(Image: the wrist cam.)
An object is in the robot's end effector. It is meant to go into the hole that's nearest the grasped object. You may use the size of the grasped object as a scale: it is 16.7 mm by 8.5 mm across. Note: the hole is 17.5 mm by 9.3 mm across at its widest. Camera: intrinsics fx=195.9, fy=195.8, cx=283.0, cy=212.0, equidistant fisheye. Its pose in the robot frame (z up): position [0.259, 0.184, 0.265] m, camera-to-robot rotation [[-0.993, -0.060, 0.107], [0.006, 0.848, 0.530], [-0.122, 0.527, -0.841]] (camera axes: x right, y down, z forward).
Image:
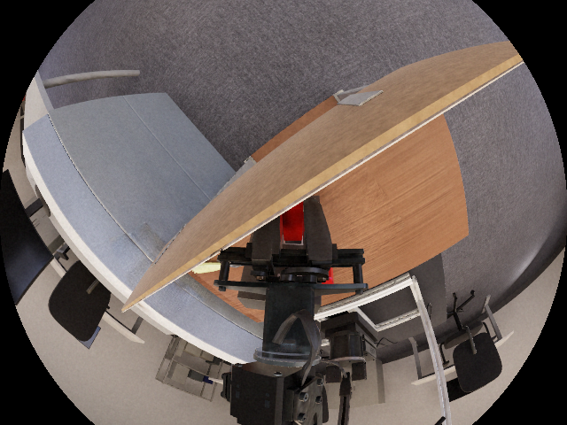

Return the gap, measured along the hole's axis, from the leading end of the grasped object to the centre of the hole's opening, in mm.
11.0
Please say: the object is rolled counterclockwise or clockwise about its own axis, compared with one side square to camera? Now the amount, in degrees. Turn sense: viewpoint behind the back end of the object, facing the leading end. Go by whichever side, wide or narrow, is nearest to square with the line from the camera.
2.0° clockwise
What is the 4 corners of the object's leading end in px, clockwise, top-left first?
[284, 233], [301, 233], [301, 241], [283, 240]
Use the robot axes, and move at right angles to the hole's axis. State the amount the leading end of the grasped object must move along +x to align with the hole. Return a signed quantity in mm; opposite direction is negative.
0.5
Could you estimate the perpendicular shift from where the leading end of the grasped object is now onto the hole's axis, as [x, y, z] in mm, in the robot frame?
[0.5, -1.2, -4.0]
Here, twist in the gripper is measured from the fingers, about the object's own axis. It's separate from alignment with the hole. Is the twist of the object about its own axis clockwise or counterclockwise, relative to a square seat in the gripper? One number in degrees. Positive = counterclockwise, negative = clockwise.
0.4
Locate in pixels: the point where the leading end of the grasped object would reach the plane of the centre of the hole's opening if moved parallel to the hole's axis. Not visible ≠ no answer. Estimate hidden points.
[292, 243]
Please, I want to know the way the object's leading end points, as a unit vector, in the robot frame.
[0.00, 0.93, -0.37]
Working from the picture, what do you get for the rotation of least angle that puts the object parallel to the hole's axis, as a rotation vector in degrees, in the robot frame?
[5, 0, 0]
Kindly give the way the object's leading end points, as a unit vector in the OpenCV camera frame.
[0.05, 0.60, 0.80]
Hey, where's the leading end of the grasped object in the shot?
[292, 236]
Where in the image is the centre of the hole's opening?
[292, 239]
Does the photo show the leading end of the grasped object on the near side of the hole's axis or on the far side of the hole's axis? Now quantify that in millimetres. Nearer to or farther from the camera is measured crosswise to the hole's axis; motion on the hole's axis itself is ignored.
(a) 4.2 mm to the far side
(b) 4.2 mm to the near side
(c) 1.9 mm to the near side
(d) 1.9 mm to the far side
b
